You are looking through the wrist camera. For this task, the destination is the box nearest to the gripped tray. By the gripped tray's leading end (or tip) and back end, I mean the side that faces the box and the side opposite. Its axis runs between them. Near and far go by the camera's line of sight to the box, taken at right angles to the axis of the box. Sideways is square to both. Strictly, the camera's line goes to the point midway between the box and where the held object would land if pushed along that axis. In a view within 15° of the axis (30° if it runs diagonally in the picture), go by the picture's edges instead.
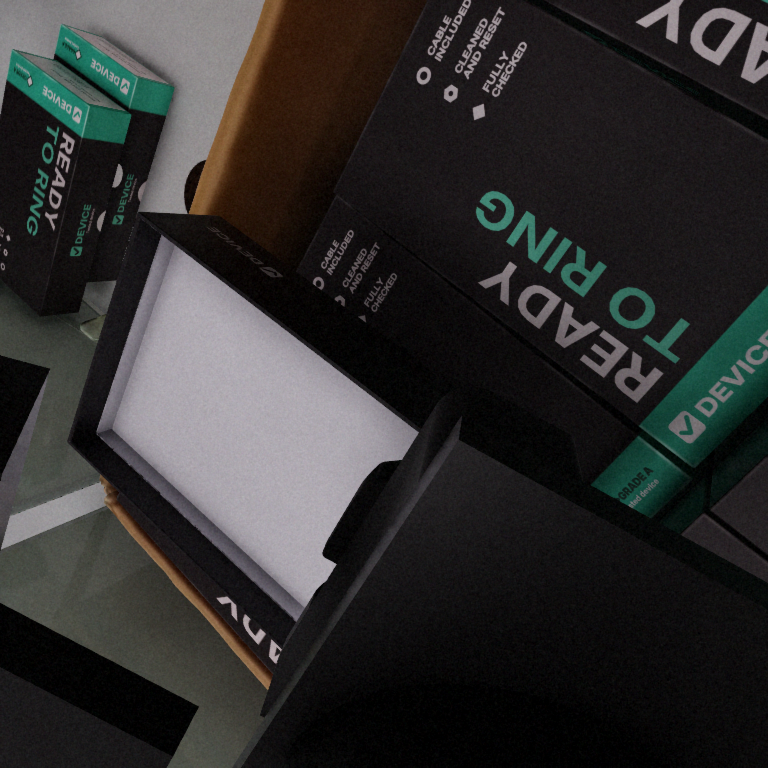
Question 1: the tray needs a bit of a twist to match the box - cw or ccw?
cw
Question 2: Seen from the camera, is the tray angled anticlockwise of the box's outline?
Yes
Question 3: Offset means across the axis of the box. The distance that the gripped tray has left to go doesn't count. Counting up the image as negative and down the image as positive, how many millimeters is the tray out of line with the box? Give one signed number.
+5.2 mm
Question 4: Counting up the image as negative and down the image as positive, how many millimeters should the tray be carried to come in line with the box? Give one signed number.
-5.2 mm
